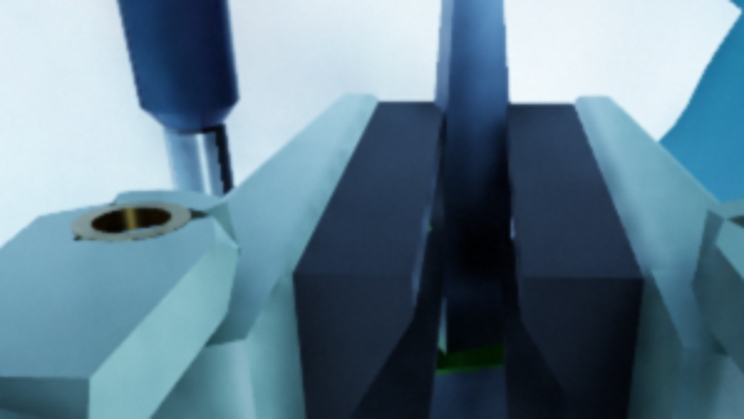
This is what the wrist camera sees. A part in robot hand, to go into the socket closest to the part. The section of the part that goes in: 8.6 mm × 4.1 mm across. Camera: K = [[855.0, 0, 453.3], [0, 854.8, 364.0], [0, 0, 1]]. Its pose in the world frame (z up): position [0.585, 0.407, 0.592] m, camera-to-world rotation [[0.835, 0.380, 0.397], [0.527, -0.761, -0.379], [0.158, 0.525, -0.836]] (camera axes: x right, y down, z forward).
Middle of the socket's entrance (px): [473, 344]
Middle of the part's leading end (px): [469, 341]
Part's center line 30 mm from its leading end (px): [471, 98]
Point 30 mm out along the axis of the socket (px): [474, 108]
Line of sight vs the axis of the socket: 59 degrees
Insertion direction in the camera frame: [0.01, 0.85, 0.53]
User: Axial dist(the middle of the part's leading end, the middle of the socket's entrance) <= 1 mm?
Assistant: Yes
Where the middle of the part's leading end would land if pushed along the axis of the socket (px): [469, 346]
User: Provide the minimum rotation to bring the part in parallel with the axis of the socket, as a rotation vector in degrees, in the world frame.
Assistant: [4, 2, 1]
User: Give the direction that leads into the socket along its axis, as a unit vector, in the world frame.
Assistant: [0.54, -0.84, 0.00]
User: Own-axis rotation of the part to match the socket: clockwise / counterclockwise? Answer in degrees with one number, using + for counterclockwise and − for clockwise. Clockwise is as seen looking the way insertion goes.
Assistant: -15
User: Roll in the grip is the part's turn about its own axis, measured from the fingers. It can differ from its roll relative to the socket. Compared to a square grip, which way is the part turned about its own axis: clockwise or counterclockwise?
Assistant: Counterclockwise
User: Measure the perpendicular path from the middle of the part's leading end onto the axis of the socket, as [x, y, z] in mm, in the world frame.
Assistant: [0.5, 0.3, -0.3]
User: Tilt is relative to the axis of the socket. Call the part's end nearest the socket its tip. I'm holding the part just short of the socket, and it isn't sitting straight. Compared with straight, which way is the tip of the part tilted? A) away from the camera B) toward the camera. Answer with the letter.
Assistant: B
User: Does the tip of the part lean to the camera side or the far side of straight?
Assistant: It leans to the camera side, by 5°.
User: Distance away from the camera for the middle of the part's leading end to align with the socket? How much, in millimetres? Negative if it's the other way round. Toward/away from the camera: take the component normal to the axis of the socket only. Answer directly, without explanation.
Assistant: 0.4
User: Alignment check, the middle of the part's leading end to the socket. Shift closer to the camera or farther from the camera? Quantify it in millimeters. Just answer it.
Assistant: Farther, 0.4 mm
